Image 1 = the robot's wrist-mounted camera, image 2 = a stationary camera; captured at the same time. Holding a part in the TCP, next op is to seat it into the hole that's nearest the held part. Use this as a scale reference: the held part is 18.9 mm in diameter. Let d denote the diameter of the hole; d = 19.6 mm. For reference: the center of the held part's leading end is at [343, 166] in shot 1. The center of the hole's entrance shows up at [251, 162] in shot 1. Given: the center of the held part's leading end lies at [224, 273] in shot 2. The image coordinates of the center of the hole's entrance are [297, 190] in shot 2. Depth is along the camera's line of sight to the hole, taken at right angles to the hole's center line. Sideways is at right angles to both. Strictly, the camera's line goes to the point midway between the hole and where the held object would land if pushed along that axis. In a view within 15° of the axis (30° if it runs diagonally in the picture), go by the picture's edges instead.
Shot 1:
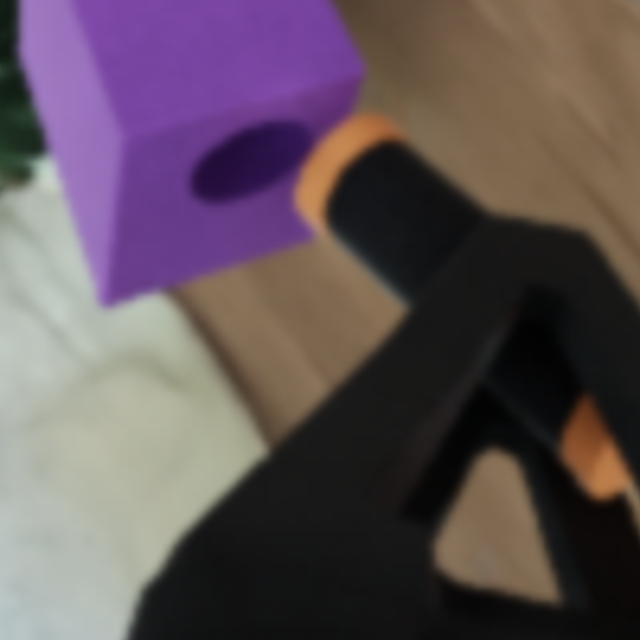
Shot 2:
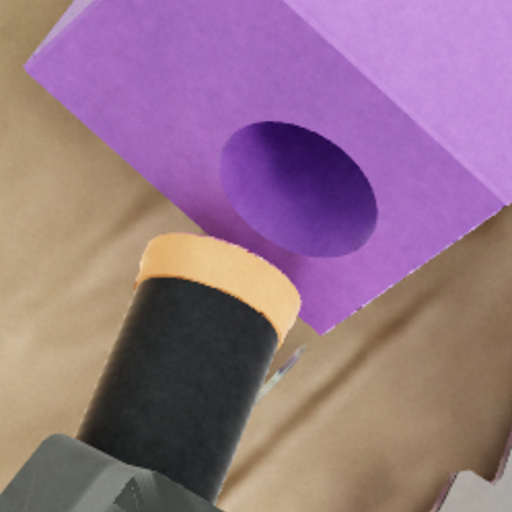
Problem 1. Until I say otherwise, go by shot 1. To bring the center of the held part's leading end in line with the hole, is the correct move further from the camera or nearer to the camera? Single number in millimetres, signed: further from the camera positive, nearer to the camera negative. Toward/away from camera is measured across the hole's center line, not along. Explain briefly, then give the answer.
Shot 1: leading end at [343, 166], hole at [251, 162]
Shot 2: leading end at [224, 273], hole at [297, 190]
Let g be the gap along the axis, d the offset away from shot 1's camera, and s the offset to the right in shot 1
s ≈ 12.0 mm
In shot 1 it looks 6.5 mm out along the axis: 0.88 g + 0.47 d - 0.02 s = 6.5
In shot 2 it looks -1.8 mm across the axis (right is positive): -0.99 d + 0.16 s = -1.8
Solving: g = 5.7 mm, d = 3.8 mm
Answer: -3.8

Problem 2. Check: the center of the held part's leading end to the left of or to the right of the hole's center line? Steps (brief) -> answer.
Leading end at [343, 166], hole at [251, 162]
Gap along the axis ≈ 5.6 mm
Pushed straight in, it lands at [328, 135]
Its miss has a component of 80.3 px to the right
Scale that way ≈ 6.69 px/mm
Offset = 80.3 / 6.69 = 12.0 mm
Answer: right

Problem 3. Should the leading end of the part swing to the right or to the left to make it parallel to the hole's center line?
right

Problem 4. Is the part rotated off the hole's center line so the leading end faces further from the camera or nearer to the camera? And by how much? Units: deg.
further, 8°

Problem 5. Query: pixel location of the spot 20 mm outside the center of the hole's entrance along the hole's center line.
[303, 280]

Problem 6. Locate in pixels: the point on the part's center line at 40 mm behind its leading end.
[541, 341]

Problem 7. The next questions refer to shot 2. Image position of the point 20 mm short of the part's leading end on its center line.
[163, 424]

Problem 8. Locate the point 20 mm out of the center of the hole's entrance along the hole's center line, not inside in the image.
[222, 304]

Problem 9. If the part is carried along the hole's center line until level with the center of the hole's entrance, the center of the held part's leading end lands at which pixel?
[245, 242]

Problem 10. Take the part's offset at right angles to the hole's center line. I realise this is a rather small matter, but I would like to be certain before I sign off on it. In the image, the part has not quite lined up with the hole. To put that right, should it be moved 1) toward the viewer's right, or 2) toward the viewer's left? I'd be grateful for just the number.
1

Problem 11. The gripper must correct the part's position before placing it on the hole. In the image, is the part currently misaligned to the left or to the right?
To the left

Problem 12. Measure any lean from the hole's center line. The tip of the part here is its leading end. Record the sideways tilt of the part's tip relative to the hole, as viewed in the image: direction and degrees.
Left, 10°
